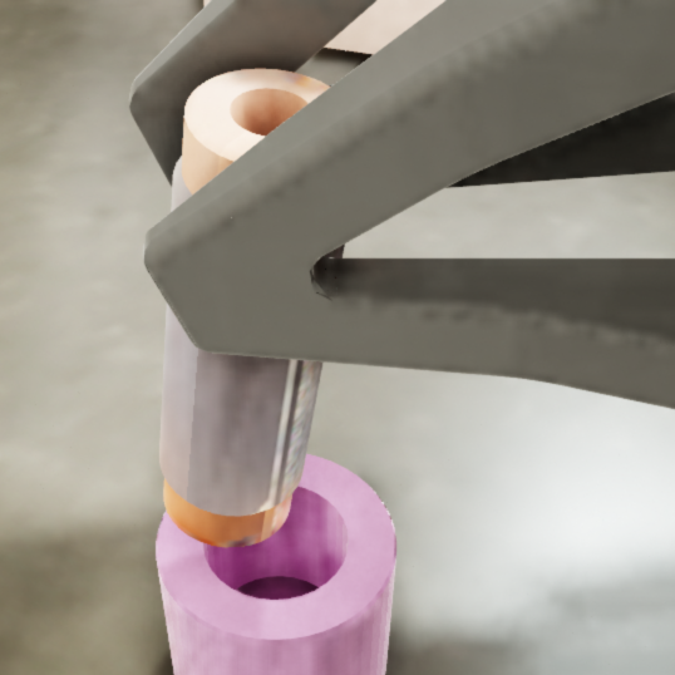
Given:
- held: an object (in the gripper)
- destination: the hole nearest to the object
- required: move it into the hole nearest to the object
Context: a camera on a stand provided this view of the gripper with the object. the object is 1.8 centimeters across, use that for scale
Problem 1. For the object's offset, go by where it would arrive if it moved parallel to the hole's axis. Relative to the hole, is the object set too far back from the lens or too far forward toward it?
Too far forward toward the lens, 2 mm.
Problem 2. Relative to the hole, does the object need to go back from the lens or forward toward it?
Back from the lens, 2 mm.
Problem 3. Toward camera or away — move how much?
2 mm away from the camera.
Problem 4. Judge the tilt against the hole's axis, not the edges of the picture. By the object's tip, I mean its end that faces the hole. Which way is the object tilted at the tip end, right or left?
Left
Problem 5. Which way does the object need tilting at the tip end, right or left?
Right
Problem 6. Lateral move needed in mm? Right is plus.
6 mm
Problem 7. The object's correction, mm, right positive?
6 mm
